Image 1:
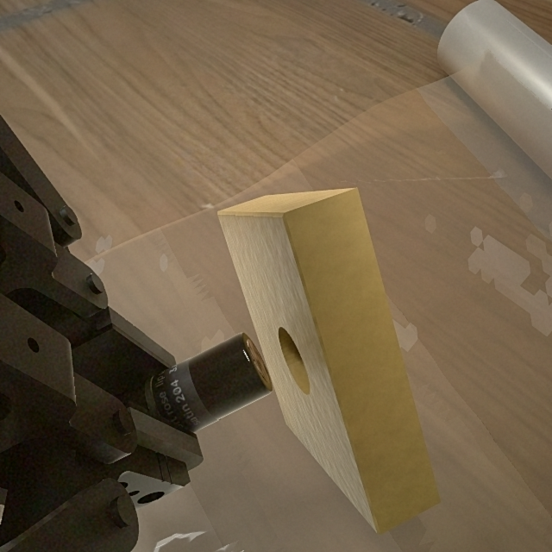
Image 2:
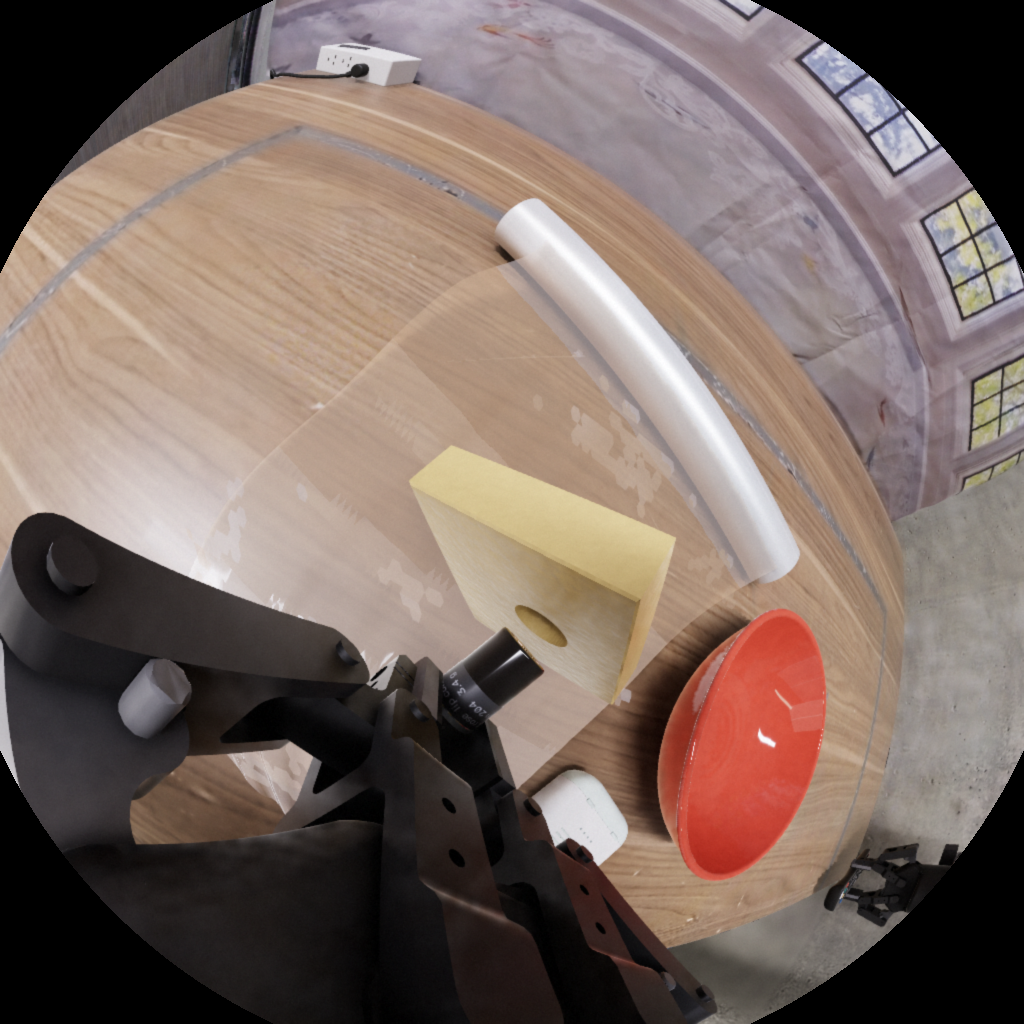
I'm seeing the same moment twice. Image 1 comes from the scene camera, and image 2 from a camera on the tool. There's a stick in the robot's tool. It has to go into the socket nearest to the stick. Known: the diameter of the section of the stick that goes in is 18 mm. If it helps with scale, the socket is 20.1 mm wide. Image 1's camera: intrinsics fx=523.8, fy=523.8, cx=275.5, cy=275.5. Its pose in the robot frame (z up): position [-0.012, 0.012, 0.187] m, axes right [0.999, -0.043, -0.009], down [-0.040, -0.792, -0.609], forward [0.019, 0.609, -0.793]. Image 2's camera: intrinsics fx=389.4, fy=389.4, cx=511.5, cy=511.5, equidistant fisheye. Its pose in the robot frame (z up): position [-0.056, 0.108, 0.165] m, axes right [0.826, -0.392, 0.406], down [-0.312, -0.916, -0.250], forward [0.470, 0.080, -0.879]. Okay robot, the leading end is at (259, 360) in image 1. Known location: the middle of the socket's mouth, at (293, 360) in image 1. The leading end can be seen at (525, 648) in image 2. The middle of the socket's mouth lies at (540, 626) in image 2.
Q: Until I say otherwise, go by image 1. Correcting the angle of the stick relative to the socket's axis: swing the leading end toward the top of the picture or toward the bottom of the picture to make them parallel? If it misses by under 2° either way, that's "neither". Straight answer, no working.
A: Down
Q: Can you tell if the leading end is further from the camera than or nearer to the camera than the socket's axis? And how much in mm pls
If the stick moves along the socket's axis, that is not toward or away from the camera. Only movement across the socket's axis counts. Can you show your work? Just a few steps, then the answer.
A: Image 1: leading end at (259, 360), socket at (293, 360)
Image 2: leading end at (525, 648), socket at (540, 626)
Let g be the gap along the axis, d the offset away from image 1's camera, and s the offset downward in image 1
s ≈ -3.5 mm
In image 1 it looks 8.5 mm out along the axis: 0.98 g + 0.22 d = 8.5
In image 2 it looks 0.5 mm across the axis (right is positive): -0.75 d + 0.66 s = 0.5
Solving: g = 9.5 mm, d = -3.7 mm
So: Nearer, 3.7 mm
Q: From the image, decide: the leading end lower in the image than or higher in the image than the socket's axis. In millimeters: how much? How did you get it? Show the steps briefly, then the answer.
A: Leading end at (259, 360), socket at (293, 360)
Gap along the axis ≈ 9.6 mm
Pushed straight in, it lands at (291, 347)
Its miss has a component of 12.9 px toward the top of the picture
Scale that way ≈ 3.67 px/mm
Offset = 12.9 / 3.67 = 3.5 mm
So: Higher, 3.5 mm
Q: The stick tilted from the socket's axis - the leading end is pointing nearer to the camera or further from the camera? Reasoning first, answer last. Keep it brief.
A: If it were straight, the stick would be seen about 81° from end-on
It's seen about 99° from end-on
Its rear end leans 99 - 81 = 18° further from the camera, so its leading end points nearer to the camera
So: Nearer
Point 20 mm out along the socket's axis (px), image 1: (226, 388)
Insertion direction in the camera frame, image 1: [0.91, -0.34, 0.25]
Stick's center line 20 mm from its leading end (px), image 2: (473, 691)
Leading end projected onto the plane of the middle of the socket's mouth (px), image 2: (545, 623)
